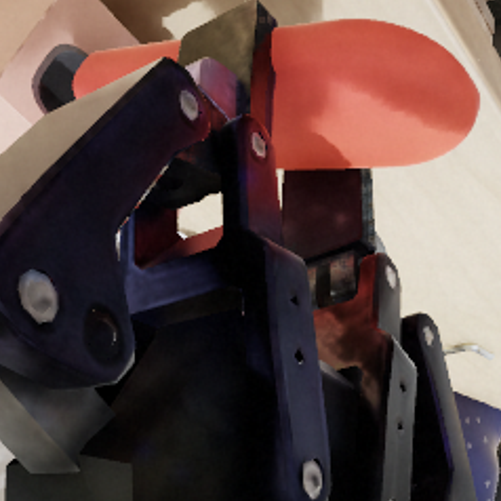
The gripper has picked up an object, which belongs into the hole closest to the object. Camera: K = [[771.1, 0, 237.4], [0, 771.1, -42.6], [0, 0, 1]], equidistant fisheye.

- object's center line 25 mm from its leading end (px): (183, 108)
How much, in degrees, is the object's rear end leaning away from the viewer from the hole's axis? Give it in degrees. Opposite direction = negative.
0
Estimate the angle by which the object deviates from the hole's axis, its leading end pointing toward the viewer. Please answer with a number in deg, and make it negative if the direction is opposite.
0
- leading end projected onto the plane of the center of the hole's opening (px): (102, 111)
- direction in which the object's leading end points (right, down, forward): [-0.70, 0.17, 0.69]
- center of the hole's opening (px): (97, 113)
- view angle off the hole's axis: 35°
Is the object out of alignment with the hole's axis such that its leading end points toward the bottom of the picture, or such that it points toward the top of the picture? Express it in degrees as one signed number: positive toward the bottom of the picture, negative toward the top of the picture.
0
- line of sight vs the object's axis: 36°
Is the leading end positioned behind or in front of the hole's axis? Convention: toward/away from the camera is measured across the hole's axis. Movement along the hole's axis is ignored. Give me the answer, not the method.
behind
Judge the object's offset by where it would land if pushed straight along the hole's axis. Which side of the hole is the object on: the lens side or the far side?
the far side
